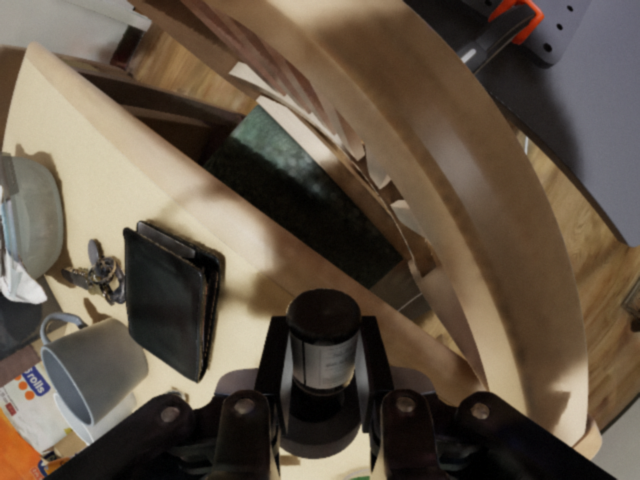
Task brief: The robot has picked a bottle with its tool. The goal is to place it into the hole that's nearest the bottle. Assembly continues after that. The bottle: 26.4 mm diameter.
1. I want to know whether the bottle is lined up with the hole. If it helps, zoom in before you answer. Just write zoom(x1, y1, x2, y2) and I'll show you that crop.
zoom(230, 270, 420, 460)
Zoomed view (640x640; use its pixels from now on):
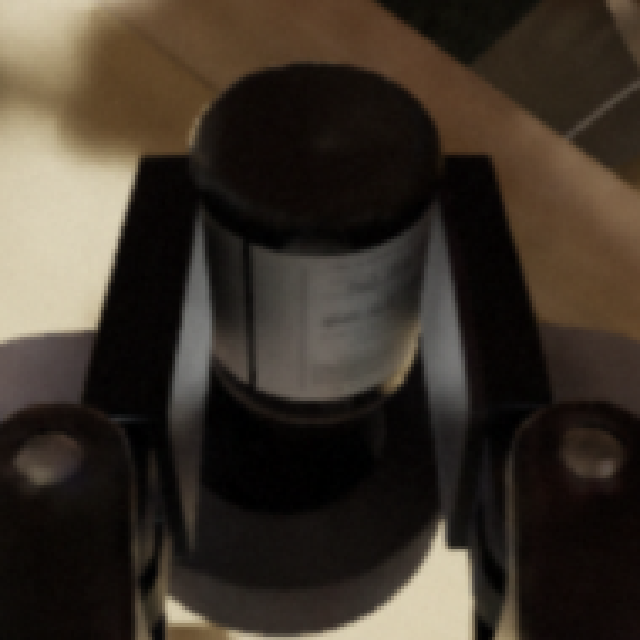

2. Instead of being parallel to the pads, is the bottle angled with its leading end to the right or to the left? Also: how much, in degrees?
1° left

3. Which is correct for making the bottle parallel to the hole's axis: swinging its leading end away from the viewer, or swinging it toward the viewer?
Away

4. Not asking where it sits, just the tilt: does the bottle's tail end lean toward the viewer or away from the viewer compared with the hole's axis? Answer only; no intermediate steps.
Away

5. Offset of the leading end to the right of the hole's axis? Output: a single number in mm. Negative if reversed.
+3.8

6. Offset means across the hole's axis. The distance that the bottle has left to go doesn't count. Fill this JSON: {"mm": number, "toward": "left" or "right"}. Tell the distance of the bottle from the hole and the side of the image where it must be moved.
{"mm": 3.8, "toward": "left"}

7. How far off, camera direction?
4.2 mm too far from the camera.

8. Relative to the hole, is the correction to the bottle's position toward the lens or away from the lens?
Toward the lens

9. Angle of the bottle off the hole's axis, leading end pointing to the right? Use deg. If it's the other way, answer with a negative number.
0

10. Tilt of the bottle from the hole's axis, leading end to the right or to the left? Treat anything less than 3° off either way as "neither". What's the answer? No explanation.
neither
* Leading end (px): [309, 381]
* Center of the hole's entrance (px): [280, 421]
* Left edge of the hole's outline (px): [176, 418]
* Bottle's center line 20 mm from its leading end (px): [311, 291]
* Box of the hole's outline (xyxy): [176, 337, 384, 513]
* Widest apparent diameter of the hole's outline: 208 px
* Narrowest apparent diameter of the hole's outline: 177 px
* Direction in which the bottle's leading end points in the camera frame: [-0.01, 0.87, 0.49]
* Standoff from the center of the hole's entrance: 3.8 mm
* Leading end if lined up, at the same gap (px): [280, 408]
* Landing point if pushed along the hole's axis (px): [309, 395]
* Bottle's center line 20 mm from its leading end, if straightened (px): [311, 300]
